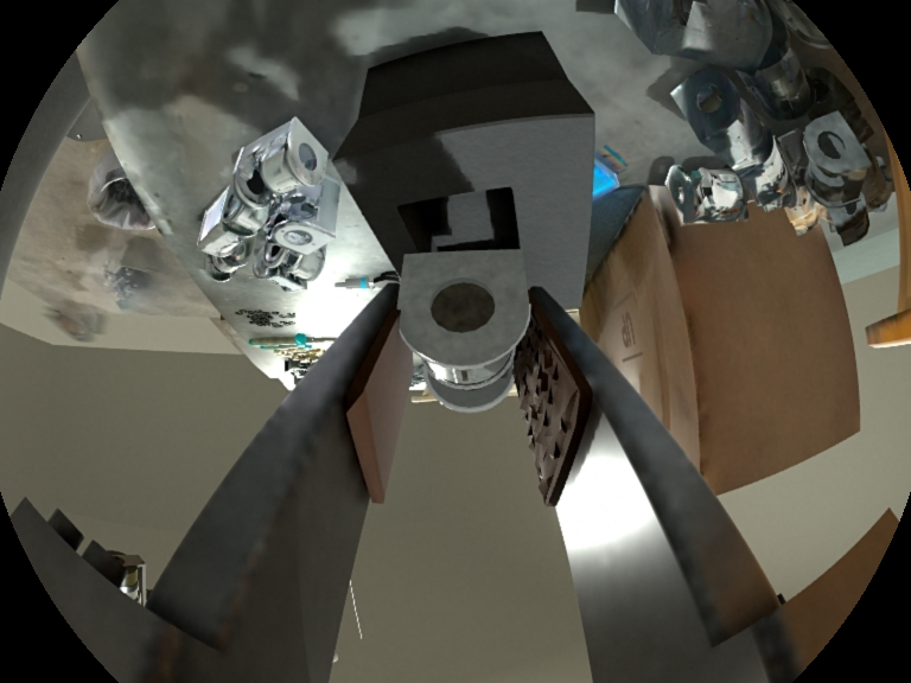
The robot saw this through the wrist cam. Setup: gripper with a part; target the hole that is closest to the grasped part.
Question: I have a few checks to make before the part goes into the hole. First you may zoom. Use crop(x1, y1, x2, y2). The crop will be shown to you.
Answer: crop(270, 60, 650, 440)
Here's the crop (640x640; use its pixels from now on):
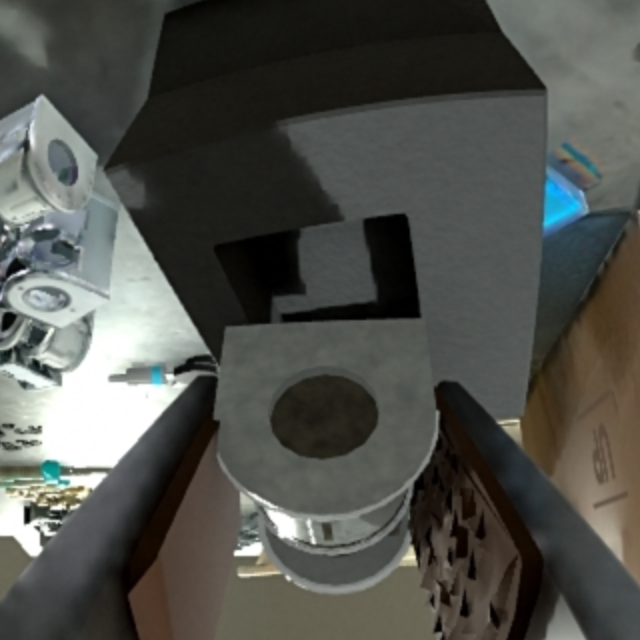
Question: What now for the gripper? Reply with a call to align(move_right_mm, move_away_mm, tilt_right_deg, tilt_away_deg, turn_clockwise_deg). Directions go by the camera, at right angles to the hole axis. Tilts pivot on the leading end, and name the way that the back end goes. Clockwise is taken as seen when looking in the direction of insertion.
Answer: align(-0.2, -0.3, -1, -1, -9)
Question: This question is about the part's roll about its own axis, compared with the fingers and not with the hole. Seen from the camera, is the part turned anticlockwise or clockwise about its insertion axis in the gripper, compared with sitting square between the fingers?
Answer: Anticlockwise
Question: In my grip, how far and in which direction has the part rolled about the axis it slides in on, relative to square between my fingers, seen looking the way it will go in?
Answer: 5° counterclockwise
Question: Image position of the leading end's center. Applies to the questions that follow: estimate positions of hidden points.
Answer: [331, 395]
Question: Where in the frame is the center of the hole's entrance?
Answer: [332, 311]
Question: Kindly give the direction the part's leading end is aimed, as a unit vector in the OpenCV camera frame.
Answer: [0.02, -0.89, 0.45]
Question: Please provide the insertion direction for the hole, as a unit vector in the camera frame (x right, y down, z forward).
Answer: [0.04, -0.88, 0.47]
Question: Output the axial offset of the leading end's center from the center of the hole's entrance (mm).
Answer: 19.5 mm
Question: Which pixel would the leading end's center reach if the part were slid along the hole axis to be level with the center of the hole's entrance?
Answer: [333, 312]
